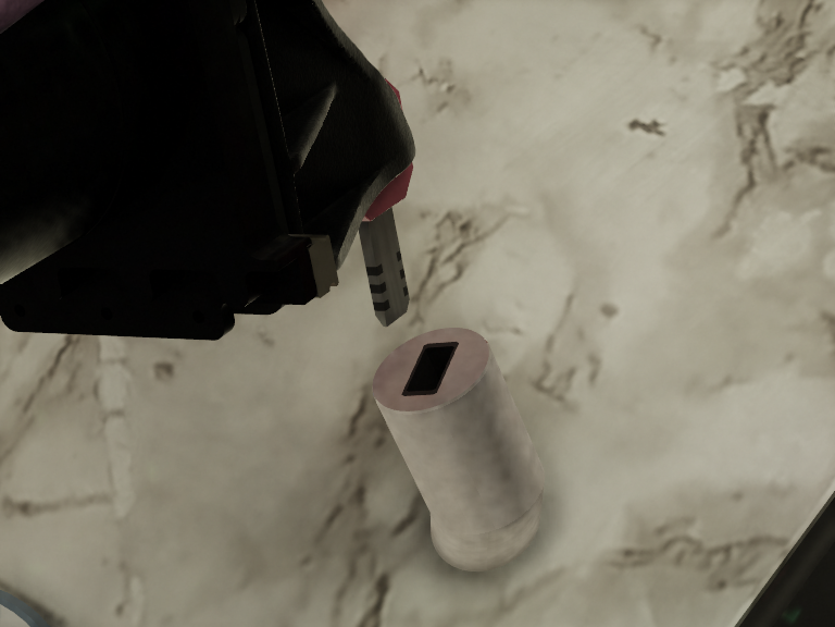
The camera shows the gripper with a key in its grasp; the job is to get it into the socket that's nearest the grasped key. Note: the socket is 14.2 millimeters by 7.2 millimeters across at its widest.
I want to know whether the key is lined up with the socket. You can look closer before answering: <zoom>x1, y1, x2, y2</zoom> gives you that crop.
<zoom>270, 190, 520, 440</zoom>
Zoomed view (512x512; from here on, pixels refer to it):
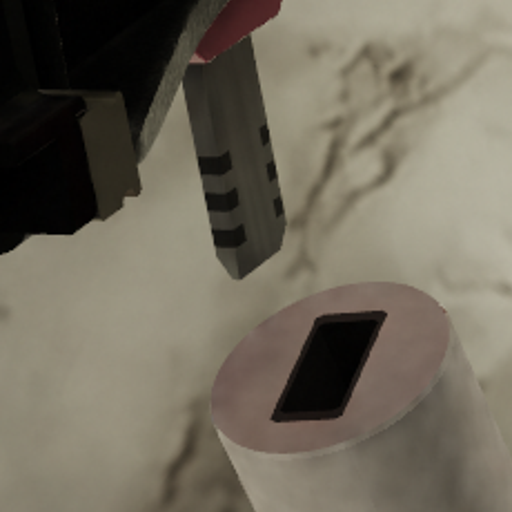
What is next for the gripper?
Swing the key's tail end 13 degrees left and 13 degrees toward the camera, pivoting on its leading end. Twist it 8 degrees counterclockwise, as seen from its tail end. Shift the key 2.5 mm right and 1.7 mm toward the camera. Then guide it straight in.
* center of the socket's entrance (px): (329, 365)
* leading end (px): (256, 266)
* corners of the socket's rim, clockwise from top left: (319, 323), (379, 319), (339, 409), (278, 413)
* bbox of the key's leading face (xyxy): [225, 248, 287, 283]
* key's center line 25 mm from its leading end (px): (212, 40)
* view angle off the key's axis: 70 degrees
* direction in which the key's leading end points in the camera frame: [0.18, 0.92, 0.35]
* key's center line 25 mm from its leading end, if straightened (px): (169, 79)
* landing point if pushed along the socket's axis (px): (304, 367)
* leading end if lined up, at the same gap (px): (282, 264)
